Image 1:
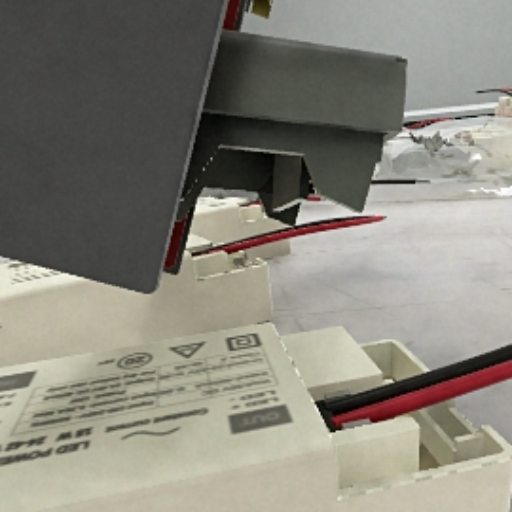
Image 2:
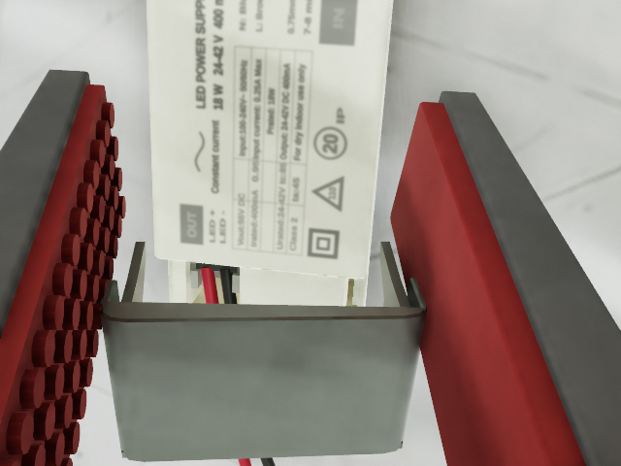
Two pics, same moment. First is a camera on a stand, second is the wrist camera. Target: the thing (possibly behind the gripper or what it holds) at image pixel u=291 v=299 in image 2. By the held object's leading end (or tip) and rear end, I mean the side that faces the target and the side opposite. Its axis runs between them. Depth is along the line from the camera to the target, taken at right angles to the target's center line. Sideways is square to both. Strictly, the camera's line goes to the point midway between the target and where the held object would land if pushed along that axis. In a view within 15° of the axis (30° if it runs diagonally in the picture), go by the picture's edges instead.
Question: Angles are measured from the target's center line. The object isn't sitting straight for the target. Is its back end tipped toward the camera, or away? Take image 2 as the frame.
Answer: Away
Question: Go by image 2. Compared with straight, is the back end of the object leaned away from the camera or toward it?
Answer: Away from the camera
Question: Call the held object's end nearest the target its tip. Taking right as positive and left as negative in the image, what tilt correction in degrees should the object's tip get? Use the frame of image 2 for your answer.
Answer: 16°
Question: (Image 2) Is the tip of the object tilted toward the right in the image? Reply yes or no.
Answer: no
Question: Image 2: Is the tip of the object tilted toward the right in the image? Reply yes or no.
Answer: no
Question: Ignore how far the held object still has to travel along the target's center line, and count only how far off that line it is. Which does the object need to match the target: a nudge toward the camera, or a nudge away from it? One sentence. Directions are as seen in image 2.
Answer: It needs a nudge away from the camera.
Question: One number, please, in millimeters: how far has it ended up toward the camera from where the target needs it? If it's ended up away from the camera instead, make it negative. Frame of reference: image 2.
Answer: +9.5 mm
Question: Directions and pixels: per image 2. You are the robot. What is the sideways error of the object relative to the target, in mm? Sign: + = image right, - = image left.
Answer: -4.0 mm
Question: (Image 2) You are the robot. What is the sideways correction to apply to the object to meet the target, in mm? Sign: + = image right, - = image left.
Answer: +4.0 mm
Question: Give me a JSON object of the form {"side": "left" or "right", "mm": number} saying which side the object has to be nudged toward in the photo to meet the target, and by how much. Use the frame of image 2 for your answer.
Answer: {"side": "right", "mm": 4.0}
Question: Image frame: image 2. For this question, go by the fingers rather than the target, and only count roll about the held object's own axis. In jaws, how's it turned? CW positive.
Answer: -2°
